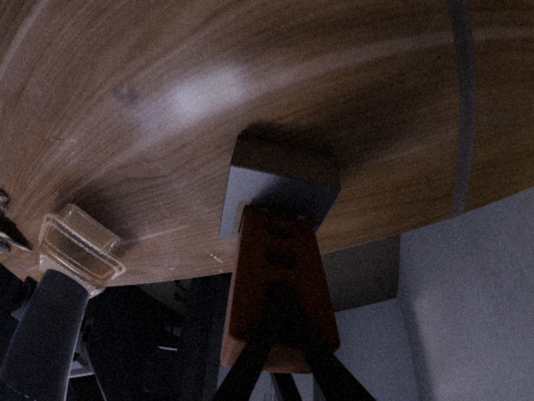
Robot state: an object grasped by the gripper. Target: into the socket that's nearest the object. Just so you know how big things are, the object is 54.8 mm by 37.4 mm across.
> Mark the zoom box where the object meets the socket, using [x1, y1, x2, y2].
[160, 120, 420, 380]
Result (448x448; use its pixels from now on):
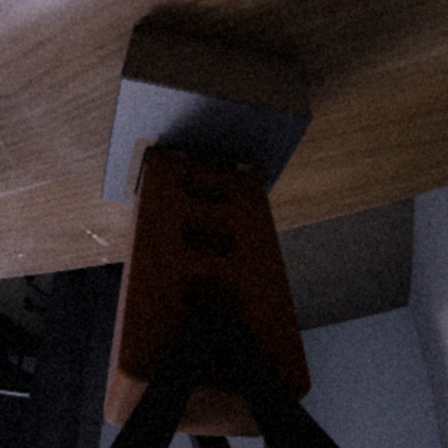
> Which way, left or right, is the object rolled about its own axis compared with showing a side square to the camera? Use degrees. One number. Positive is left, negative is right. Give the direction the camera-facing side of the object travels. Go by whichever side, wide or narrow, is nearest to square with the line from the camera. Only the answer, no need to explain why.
-17
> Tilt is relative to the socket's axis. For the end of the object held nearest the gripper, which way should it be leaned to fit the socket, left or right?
left
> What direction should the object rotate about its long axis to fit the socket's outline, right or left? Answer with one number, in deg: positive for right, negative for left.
-1
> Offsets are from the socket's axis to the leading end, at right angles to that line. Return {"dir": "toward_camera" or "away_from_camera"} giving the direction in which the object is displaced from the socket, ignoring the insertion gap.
{"dir": "toward_camera"}
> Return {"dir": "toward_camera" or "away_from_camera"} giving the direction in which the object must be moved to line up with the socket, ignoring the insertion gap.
{"dir": "away_from_camera"}
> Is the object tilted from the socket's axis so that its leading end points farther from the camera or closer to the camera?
farther
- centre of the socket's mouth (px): [195, 182]
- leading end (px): [196, 192]
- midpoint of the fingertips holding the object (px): [195, 344]
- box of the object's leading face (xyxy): [134, 147, 261, 230]
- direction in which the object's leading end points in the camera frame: [0.00, -0.49, 0.87]
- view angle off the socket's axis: 49°
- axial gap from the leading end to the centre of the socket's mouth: 7 mm
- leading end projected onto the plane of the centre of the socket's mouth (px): [196, 180]
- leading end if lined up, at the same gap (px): [195, 194]
